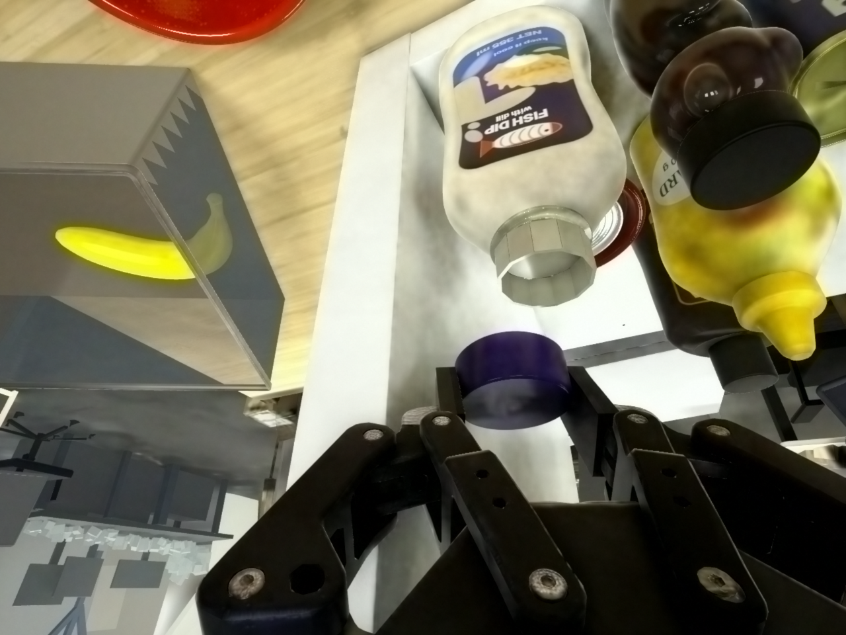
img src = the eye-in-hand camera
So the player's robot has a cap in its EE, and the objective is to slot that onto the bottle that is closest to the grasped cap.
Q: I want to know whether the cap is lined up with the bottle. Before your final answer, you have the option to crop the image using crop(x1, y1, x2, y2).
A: crop(370, 130, 710, 470)
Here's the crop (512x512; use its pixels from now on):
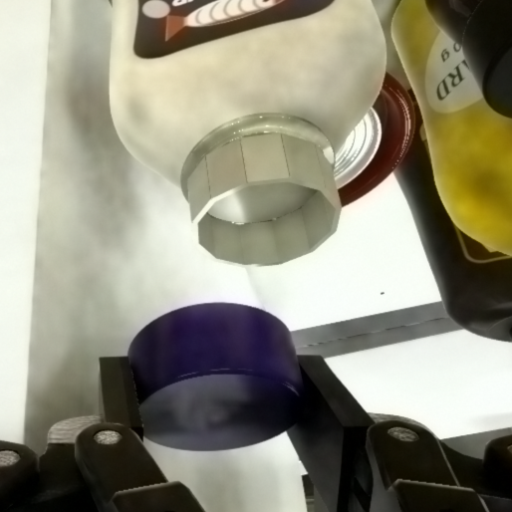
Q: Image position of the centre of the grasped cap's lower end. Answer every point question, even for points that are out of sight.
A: (207, 350)
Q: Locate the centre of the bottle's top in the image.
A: (264, 227)
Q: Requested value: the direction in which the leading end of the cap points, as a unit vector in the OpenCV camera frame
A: [-0.01, -0.79, 0.61]
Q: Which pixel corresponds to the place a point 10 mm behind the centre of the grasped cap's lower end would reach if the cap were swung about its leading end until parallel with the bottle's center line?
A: (211, 388)
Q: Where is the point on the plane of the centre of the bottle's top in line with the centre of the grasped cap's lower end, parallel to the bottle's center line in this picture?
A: (198, 261)
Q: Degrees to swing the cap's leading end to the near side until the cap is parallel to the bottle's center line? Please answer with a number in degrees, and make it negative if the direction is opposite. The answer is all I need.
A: 5
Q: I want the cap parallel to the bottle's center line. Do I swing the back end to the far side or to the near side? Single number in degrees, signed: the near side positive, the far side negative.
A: -5
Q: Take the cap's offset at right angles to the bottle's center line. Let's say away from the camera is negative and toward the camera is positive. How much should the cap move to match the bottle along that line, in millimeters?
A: +11.0 mm
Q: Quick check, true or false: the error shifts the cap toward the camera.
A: False
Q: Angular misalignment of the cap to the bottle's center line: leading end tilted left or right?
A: left
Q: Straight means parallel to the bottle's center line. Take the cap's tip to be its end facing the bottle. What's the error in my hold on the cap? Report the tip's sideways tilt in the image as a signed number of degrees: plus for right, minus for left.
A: -2°
